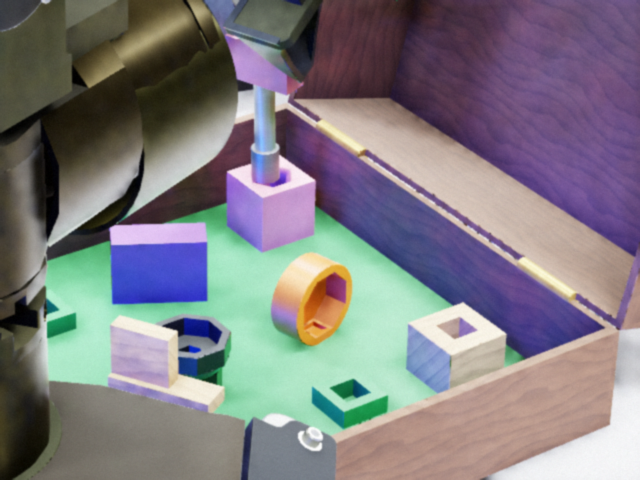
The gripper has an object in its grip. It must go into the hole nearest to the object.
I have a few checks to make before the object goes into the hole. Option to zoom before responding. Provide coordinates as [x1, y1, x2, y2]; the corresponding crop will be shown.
[210, 50, 360, 200]
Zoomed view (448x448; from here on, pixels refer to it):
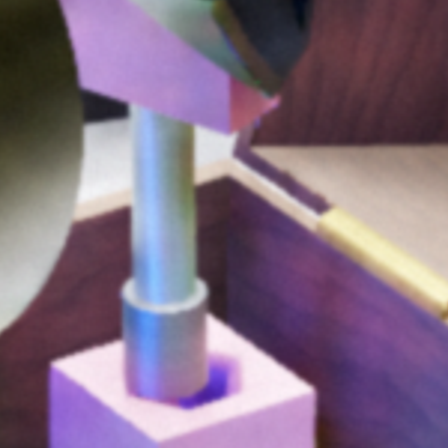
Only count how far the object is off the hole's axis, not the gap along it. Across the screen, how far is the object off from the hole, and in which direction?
2.2 mm to the left
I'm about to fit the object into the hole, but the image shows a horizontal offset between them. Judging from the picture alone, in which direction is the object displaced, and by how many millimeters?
Left, 2.2 mm.
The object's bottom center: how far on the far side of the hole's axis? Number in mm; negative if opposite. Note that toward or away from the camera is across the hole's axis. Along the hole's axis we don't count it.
-3.1
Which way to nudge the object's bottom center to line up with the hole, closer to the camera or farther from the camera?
farther
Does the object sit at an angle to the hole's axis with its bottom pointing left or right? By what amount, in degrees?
1° right
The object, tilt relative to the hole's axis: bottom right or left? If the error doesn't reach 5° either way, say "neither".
neither
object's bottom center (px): [165, 380]
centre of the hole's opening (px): [182, 375]
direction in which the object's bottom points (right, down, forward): [0.00, 0.85, 0.52]
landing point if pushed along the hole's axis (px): [165, 386]
